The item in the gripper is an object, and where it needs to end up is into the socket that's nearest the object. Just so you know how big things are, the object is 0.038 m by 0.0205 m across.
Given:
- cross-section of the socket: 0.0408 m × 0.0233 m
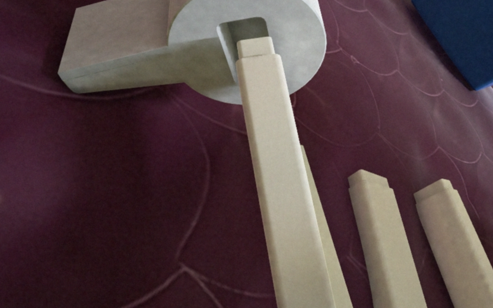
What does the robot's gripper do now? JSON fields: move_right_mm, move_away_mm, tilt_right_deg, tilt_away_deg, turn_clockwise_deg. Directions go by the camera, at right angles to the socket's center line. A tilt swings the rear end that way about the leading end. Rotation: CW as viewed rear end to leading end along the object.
{"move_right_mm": -3.2, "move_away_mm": 0.1, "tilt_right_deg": -5, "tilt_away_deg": -13, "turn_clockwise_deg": -7}

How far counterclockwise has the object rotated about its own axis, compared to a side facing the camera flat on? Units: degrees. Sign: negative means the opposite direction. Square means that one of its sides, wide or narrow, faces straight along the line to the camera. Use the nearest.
-3.7
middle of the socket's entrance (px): (248, 53)
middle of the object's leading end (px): (255, 59)
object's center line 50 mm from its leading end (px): (274, 153)
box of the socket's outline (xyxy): [214, 15, 277, 85]
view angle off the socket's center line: 41.9°
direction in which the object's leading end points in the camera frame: [-0.20, -0.92, 0.33]
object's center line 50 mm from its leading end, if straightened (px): (263, 141)
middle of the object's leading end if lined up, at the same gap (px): (249, 60)
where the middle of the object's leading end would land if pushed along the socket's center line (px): (255, 52)
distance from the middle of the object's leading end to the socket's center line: 3 mm
